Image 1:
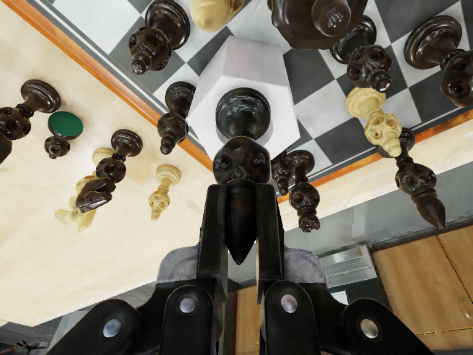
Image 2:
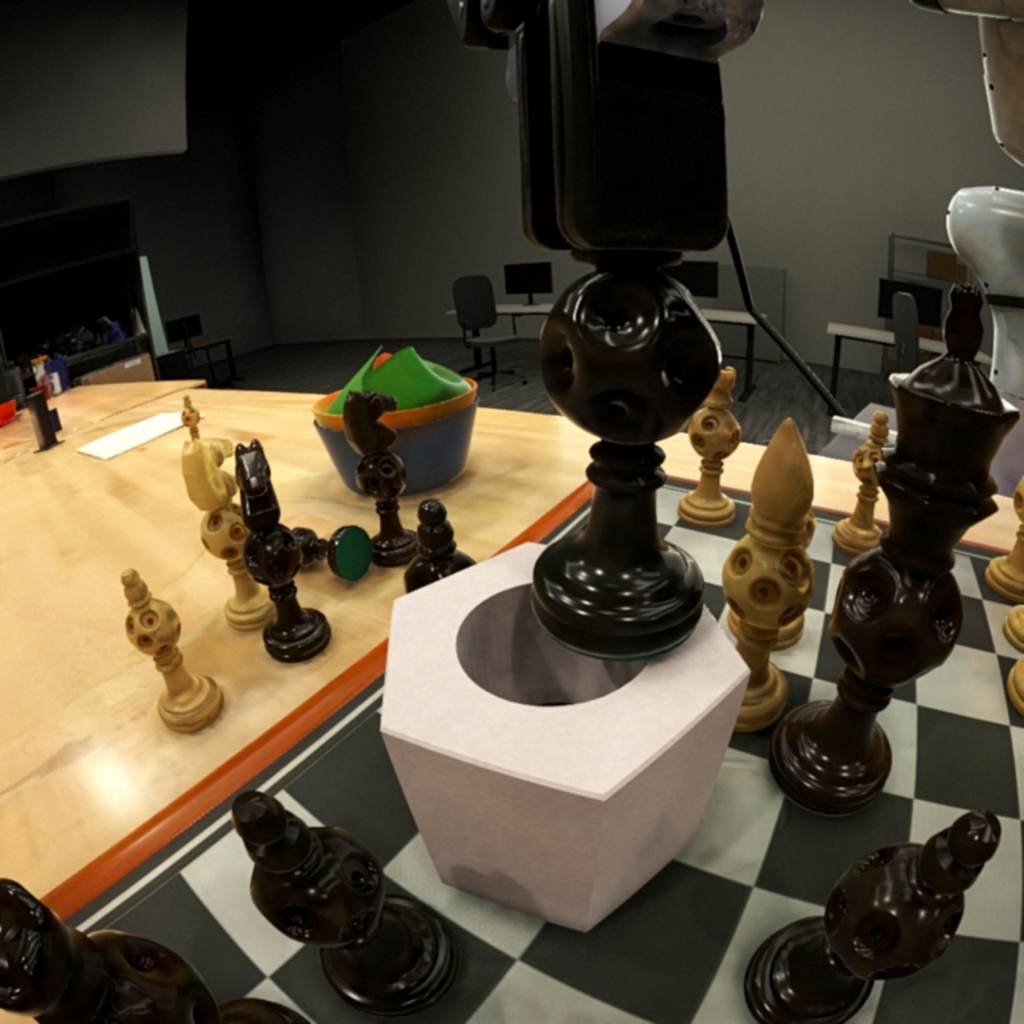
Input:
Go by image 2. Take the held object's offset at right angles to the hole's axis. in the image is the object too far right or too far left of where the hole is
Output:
too far right
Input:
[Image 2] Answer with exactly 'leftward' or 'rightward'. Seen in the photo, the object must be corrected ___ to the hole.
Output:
leftward
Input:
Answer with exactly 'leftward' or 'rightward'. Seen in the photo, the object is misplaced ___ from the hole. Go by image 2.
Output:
rightward
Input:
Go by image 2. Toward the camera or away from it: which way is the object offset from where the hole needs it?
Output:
Away
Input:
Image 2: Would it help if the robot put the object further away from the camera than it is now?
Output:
No
